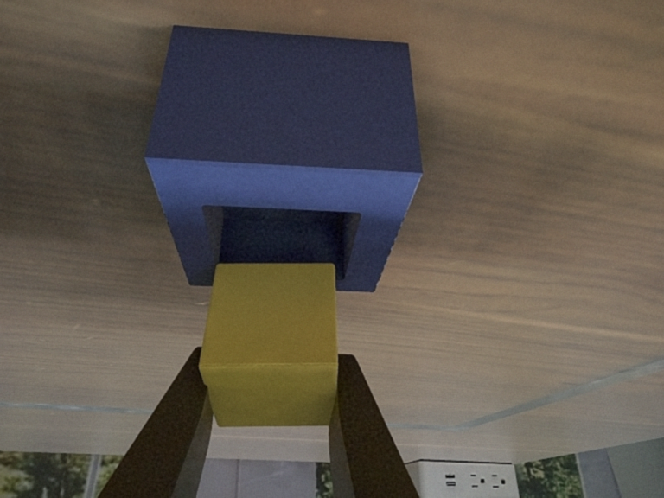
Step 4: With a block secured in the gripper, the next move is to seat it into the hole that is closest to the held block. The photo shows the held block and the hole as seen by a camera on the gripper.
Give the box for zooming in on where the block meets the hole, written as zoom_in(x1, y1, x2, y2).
zoom_in(120, 140, 440, 460)
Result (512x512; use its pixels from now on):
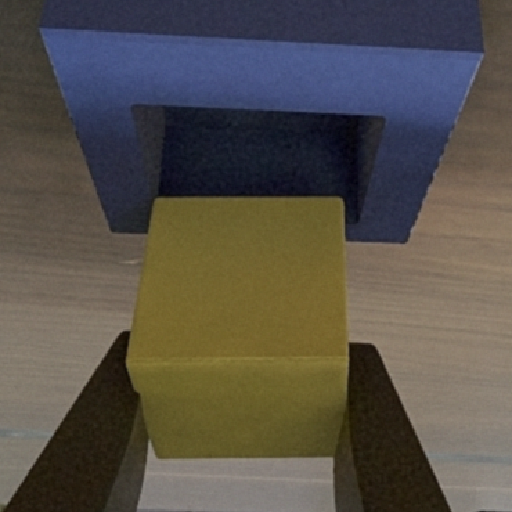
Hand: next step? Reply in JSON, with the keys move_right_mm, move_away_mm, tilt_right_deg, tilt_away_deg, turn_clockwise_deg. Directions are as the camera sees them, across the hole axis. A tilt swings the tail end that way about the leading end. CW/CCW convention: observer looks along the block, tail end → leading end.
{"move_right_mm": 0.1, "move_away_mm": -17.4, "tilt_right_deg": 0, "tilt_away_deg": 14, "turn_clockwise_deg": 4}
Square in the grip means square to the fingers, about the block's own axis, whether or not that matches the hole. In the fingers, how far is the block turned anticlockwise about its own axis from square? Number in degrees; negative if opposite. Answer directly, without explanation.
+5.2
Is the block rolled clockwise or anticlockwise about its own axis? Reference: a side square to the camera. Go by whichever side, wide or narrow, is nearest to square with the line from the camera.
Anticlockwise
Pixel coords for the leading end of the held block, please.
[253, 253]
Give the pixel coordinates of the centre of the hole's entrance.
[258, 172]
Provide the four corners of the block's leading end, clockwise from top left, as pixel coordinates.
[153, 195], [343, 194], [339, 302], [176, 303]
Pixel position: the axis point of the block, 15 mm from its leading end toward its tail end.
[248, 346]
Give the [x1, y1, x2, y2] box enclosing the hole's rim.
[129, 103, 387, 224]
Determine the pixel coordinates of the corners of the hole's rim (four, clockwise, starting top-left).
[129, 103], [387, 116], [358, 224], [155, 216]
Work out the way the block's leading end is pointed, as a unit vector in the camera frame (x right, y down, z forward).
[-0.02, -0.73, 0.69]
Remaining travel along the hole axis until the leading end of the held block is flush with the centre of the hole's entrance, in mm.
3 mm
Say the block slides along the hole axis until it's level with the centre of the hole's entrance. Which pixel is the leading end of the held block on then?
[254, 231]
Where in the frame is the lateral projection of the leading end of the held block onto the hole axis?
[257, 196]
